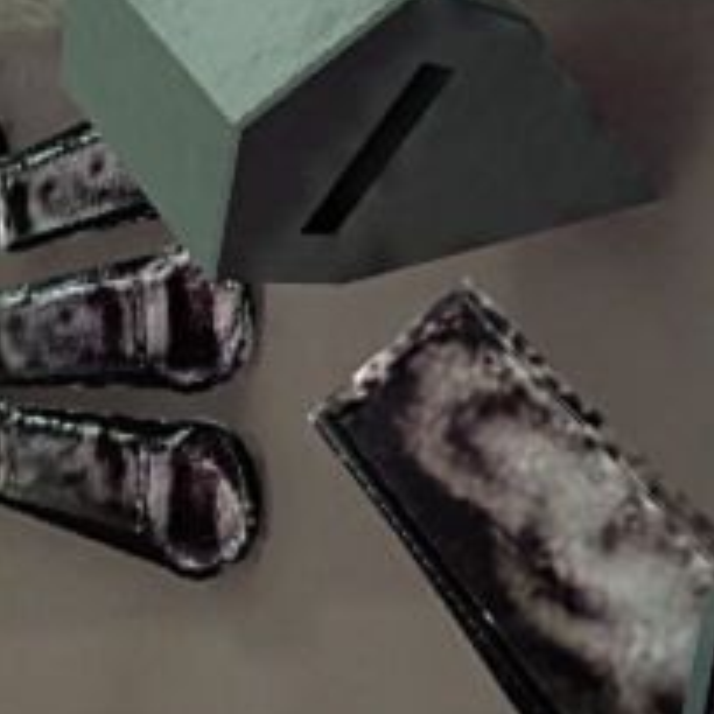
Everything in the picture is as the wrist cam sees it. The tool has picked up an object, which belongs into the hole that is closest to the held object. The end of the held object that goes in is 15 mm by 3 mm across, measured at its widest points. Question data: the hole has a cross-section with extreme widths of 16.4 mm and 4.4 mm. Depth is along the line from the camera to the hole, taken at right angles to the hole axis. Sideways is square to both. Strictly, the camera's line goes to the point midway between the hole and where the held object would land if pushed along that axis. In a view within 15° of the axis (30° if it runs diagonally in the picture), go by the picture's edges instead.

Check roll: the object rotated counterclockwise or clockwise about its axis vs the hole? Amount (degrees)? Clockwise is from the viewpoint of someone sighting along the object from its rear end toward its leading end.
Clockwise, 25°

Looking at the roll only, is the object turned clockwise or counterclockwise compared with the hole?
Clockwise

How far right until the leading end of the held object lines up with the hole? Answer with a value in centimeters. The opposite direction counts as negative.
0.9

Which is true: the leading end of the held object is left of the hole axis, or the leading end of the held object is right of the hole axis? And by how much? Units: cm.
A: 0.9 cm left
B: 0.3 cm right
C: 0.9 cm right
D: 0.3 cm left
A

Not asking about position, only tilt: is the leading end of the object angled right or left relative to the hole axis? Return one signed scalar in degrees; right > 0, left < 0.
-1

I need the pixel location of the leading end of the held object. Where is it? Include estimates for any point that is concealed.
(392, 349)

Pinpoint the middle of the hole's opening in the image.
(377, 152)

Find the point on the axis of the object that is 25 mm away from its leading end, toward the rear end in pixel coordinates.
(654, 658)

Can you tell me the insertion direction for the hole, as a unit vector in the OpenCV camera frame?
[-0.55, -0.61, 0.57]

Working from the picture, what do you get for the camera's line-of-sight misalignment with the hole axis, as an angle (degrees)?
60°

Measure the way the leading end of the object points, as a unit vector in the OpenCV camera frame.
[-0.56, -0.60, 0.57]

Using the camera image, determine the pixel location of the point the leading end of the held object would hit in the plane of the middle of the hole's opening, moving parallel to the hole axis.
(289, 225)

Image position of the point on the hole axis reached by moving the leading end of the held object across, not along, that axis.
(486, 269)

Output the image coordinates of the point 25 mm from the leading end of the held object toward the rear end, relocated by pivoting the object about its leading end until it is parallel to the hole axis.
(651, 660)
